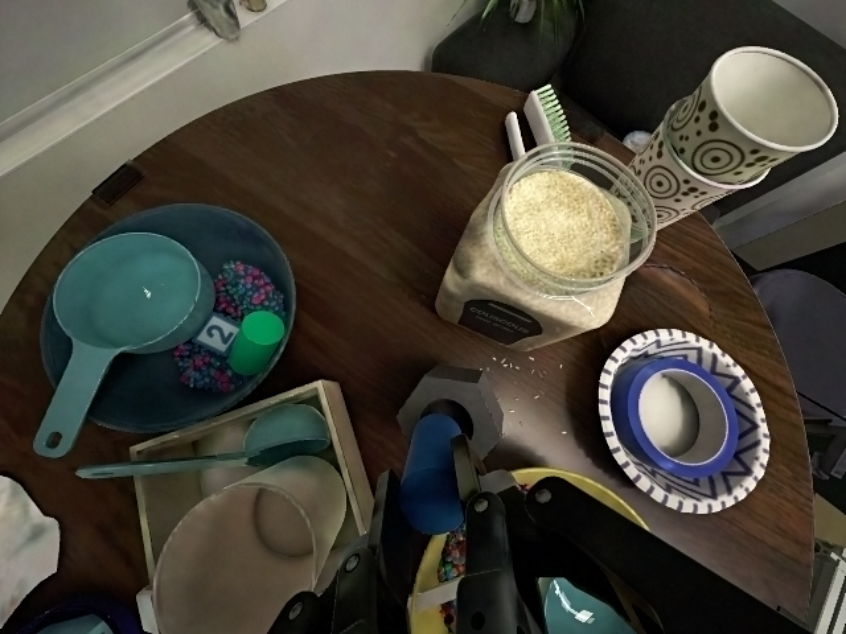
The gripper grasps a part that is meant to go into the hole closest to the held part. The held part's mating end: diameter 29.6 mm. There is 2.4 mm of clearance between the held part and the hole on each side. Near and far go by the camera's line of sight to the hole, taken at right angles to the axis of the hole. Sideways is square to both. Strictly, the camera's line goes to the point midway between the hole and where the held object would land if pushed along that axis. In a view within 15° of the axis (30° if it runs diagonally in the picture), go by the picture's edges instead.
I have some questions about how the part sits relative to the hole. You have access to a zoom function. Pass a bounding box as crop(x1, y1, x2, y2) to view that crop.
crop(360, 360, 530, 530)
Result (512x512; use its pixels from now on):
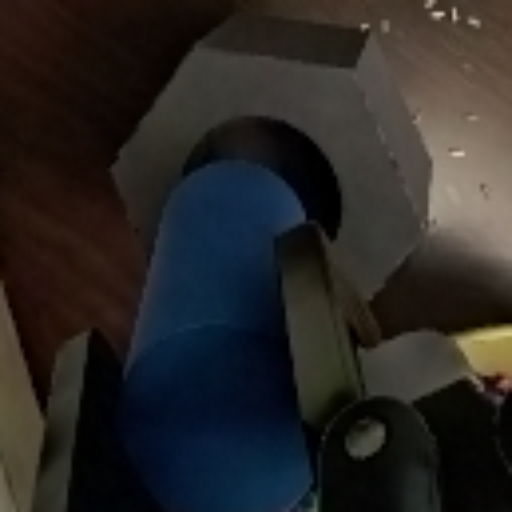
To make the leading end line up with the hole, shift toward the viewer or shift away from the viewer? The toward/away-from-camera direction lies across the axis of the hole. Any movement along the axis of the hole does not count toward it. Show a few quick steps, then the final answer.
Leading end at (234, 230), hole at (259, 198)
Gap along the axis ≈ 7.4 mm
Pushed straight in, it lands at (242, 216)
Its miss has a component of 24.4 px away from the viewer
Scale that way ≈ 4.51 px/mm
Offset = 24.4 / 4.51 = 5.4 mm
Answer: Toward
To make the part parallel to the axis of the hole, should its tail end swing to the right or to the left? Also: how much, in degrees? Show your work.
Leading end at (234, 230)
50 mm back along its center line: (222, 384)
If it were straight, that would be at (155, 366)
The difference has a component of 67.9 px to the right
At about 7.0 px/mm, that's 67.9 / 7.0 = 9.7 mm
Its tail end leans asin(9.7 / 50) = 11° that way, so its leading end points to the left
Answer: 11° left
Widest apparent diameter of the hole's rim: 172 px
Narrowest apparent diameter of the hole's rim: 153 px
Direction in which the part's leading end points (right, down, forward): [0.08, -0.06, 0.99]
